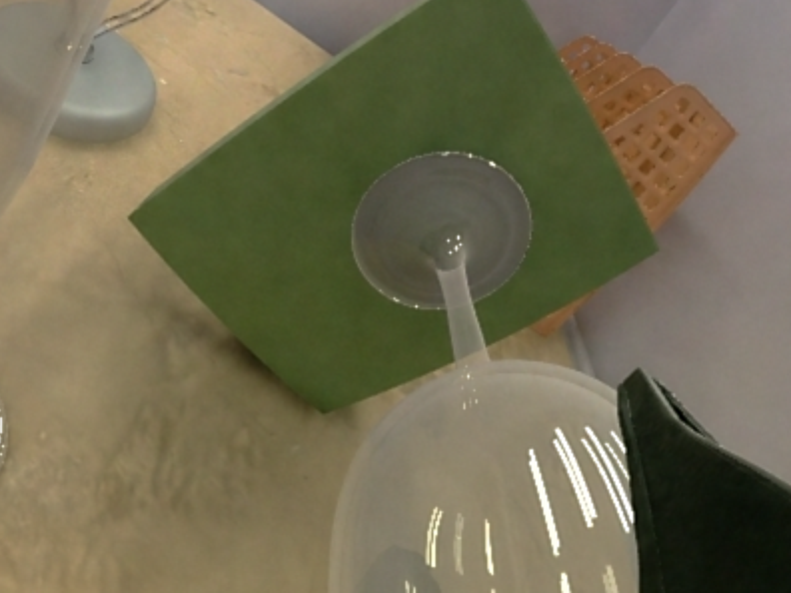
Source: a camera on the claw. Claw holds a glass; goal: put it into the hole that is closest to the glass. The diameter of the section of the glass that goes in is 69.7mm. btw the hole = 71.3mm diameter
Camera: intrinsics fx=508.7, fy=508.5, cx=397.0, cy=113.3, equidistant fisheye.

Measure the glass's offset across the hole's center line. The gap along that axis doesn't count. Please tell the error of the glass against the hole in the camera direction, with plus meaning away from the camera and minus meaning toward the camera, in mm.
-4 mm
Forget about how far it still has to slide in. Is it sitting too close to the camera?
Yes
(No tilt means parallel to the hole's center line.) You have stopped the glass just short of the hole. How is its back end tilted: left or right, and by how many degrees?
Right, 5°
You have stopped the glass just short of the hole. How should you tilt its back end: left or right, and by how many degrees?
Left, 5°
